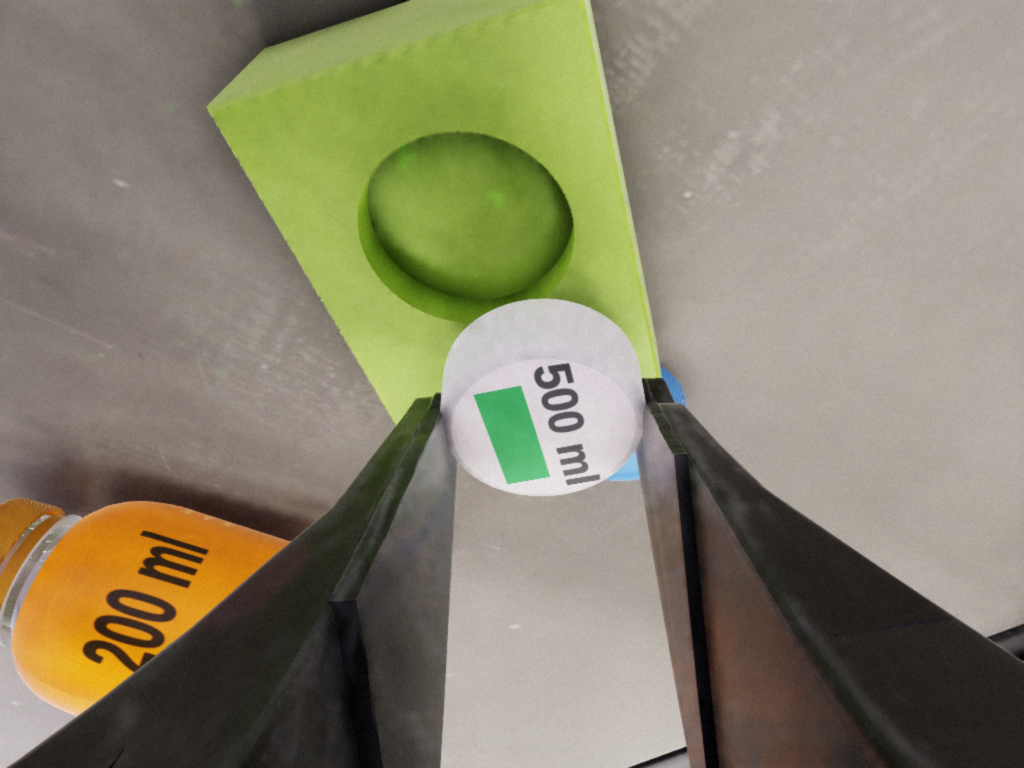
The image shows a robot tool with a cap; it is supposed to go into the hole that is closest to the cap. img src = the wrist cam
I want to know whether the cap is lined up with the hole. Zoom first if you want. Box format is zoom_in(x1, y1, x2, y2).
zoom_in(190, 110, 710, 630)
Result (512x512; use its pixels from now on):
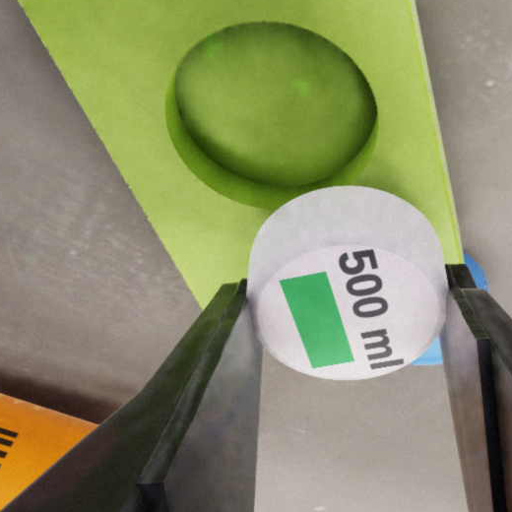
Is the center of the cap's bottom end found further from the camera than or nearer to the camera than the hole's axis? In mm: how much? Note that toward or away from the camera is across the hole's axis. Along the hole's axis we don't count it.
Further, 17.2 mm
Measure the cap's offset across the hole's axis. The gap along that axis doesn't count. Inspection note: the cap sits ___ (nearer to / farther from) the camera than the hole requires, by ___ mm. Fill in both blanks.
Farther from, 17.2 mm
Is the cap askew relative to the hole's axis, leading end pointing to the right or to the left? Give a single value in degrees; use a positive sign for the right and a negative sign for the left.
-3
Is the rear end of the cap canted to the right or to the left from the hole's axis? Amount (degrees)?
Right, 3°
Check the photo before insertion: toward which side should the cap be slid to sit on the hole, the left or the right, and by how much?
The left, 15.1 mm
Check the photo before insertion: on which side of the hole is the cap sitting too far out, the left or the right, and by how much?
The right, 15.1 mm
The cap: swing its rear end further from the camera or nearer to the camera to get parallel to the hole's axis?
Further
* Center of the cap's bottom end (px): [345, 267]
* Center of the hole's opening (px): [271, 125]
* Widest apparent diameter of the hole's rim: 216 px
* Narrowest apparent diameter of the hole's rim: 185 px
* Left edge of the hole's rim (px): [165, 113]
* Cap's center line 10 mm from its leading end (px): [347, 307]
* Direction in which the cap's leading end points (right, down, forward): [0.01, -0.63, 0.78]
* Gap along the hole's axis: 14.0 mm
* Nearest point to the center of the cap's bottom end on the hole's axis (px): [261, 174]
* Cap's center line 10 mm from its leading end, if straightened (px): [343, 310]
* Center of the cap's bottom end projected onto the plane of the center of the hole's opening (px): [347, 215]
